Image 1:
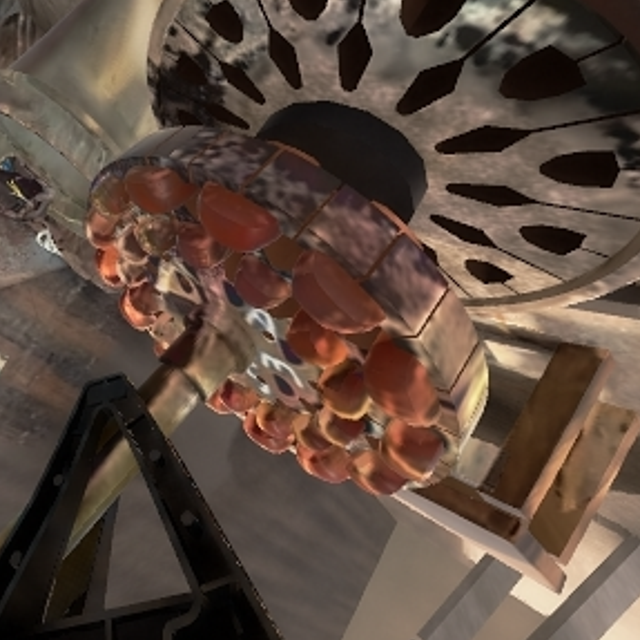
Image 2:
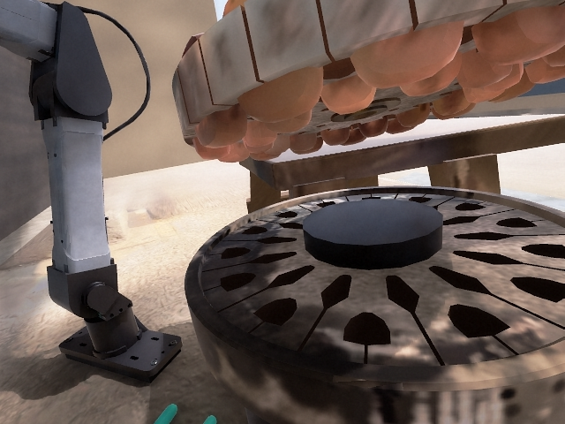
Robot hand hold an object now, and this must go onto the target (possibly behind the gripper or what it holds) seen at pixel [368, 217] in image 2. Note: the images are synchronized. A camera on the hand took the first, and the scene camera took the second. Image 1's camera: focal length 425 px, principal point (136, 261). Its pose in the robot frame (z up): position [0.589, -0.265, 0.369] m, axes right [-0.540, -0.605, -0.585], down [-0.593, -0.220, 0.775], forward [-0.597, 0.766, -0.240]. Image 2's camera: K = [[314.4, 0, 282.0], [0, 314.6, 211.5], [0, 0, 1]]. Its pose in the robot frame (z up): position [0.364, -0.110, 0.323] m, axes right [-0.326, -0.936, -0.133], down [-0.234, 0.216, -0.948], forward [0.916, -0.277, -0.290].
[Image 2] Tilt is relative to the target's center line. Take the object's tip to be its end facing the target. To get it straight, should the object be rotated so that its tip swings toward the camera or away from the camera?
Away from the camera

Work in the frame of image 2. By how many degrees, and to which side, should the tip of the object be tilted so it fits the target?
7° to the left

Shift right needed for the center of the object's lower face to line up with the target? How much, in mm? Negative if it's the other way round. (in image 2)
-1.8

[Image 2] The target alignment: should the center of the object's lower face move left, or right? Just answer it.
Left

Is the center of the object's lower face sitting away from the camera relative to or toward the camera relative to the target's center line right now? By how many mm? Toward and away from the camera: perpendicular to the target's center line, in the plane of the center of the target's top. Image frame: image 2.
10.8 mm toward
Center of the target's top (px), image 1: (320, 188)
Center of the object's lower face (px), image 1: (262, 289)
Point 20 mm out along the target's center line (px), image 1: (291, 231)
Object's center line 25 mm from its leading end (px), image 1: (218, 338)
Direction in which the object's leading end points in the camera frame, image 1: [0.69, -0.62, 0.36]
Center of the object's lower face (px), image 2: (367, 128)
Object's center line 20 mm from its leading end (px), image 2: (358, 74)
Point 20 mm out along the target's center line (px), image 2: (365, 173)
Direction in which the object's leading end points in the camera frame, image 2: [0.21, 0.98, 0.08]
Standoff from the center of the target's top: 39.4 mm
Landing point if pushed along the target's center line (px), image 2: (373, 225)
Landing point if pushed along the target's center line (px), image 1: (316, 206)
